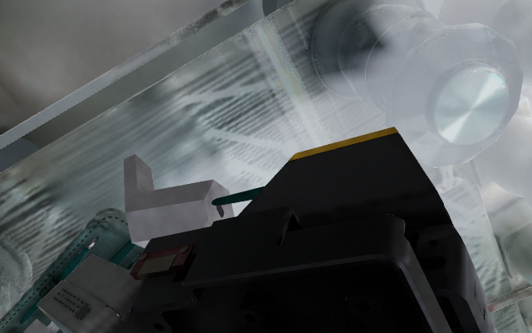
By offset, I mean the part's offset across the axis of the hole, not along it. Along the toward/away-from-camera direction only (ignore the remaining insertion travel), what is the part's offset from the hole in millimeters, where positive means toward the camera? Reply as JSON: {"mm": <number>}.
{"mm": 7.4}

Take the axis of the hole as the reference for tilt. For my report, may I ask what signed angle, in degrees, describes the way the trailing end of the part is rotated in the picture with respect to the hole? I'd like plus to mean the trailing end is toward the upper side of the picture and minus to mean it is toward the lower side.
+2°

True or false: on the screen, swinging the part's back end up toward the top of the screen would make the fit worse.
True

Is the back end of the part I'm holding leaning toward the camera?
Yes.

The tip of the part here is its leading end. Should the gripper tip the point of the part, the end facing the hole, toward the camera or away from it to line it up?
Toward the camera

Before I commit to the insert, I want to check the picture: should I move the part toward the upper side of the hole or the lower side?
Move it toward the lower side in the picture.

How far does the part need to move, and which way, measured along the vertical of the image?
3.6 mm toward the bottom

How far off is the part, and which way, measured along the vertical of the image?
3.6 mm toward the top
